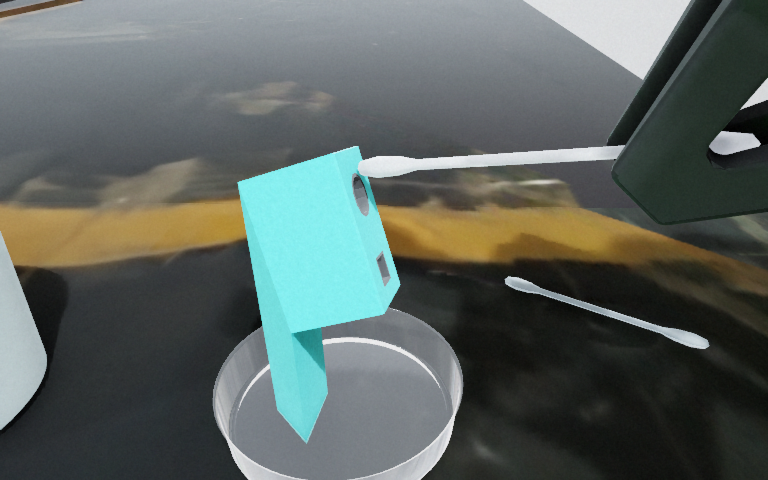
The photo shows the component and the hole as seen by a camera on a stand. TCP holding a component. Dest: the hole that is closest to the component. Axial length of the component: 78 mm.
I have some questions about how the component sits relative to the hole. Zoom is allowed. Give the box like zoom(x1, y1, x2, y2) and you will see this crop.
zoom(290, 100, 480, 290)
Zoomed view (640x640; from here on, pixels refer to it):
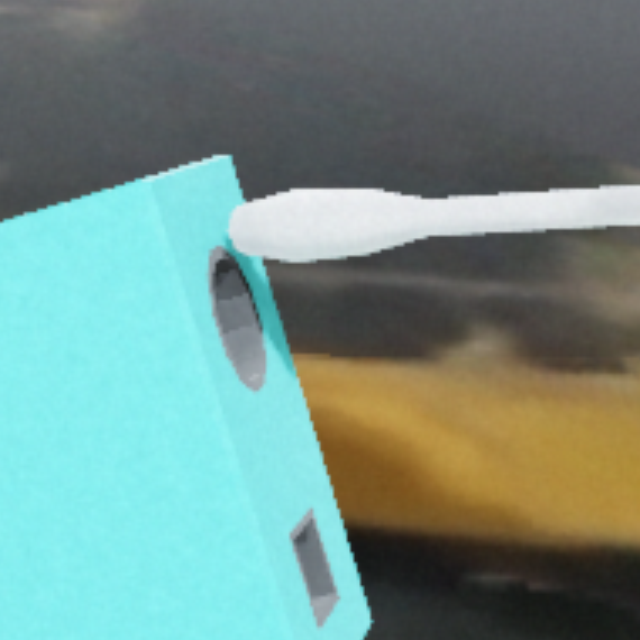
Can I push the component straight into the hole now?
Not yet. Tilt the component's tail end 11° toward the top of the picture and 15° to the far side, pivoting on its leading end. Shift the component 6.1 mm toward the bottom of the picture and 2.1 mm to the near side. Then push it straight in.
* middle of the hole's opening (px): (237, 318)
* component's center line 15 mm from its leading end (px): (419, 218)
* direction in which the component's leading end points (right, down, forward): [-0.87, -0.01, 0.48]
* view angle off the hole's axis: 73°
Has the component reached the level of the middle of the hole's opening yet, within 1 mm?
yes
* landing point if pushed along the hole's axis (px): (222, 231)
